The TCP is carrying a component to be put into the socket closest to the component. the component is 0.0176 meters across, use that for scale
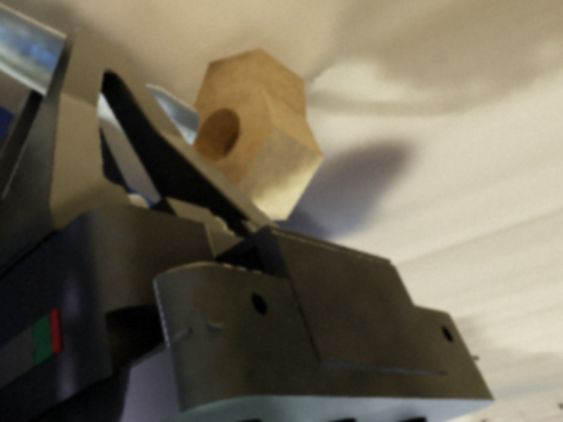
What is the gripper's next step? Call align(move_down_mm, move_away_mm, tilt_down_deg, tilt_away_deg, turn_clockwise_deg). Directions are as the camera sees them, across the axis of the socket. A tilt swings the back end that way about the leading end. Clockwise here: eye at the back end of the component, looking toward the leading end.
align(-5.5, 8.8, -1, -6, 0)

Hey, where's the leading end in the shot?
[180, 134]

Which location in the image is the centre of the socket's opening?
[217, 134]

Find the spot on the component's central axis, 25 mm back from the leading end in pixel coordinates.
[112, 97]

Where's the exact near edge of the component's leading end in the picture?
[193, 142]

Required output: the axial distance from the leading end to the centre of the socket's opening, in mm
19.6 mm

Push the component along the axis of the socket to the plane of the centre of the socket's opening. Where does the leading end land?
[224, 158]

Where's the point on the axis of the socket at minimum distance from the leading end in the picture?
[175, 109]
